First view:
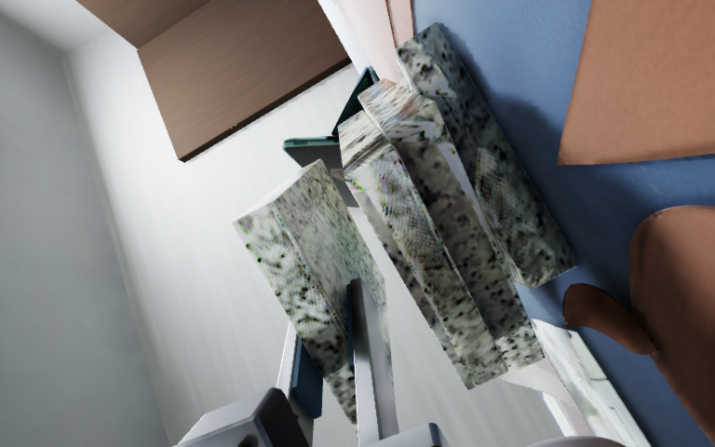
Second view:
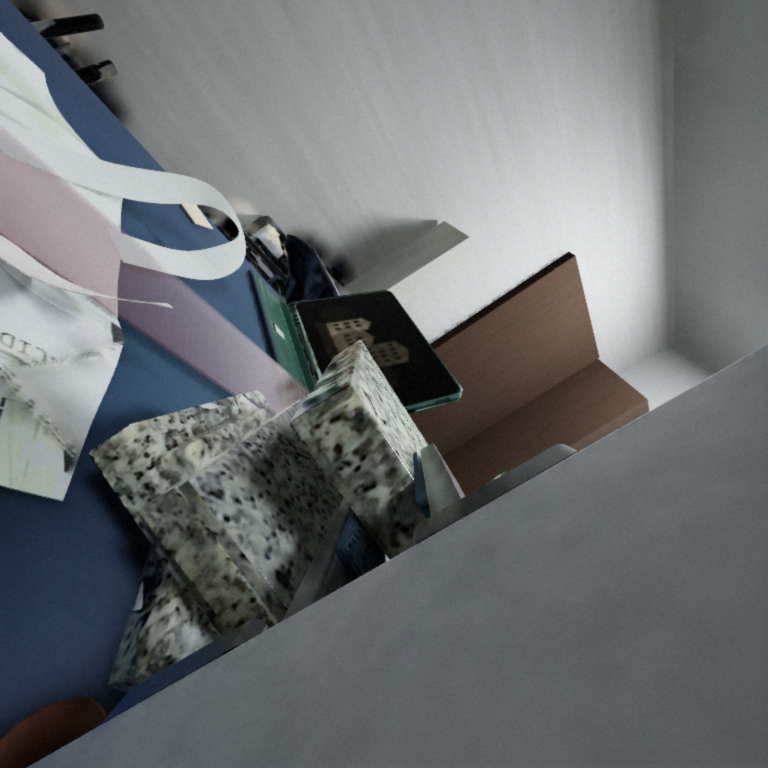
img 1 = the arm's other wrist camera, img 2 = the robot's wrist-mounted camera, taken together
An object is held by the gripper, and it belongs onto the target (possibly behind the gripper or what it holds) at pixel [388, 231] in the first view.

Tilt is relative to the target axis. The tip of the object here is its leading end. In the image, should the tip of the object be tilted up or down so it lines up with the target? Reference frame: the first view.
up
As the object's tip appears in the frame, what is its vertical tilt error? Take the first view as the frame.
Tip tilted down
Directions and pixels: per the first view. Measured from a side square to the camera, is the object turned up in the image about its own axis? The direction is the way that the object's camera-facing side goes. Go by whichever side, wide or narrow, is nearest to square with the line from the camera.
No
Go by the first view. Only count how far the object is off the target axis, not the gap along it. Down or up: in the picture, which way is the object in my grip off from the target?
down
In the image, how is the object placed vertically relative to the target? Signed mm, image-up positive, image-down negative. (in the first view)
-2.7 mm
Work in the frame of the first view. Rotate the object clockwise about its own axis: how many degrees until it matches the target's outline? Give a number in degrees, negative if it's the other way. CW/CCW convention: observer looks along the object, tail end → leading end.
+6
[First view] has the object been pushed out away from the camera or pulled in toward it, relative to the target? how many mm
pushed out away from the camera, 9.5 mm
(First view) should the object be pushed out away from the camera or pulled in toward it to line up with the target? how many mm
pulled in toward the camera, 9.5 mm
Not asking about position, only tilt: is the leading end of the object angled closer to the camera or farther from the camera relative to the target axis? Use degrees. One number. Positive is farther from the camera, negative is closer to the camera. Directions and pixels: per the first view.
-2
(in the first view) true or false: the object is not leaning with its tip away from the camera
true
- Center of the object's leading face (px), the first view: (349, 257)
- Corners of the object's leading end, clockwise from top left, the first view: (271, 203), (320, 156), (386, 282), (397, 420)
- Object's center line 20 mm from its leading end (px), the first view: (321, 270)
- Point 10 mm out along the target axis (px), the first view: (373, 239)
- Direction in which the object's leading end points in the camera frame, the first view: [0.89, -0.42, -0.17]
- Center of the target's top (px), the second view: (340, 521)
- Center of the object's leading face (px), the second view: (384, 473)
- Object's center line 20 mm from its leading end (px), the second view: (419, 452)
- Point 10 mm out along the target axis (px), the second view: (358, 510)
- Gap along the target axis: 28.7 mm
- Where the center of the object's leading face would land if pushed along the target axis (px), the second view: (336, 503)
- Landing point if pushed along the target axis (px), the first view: (392, 235)
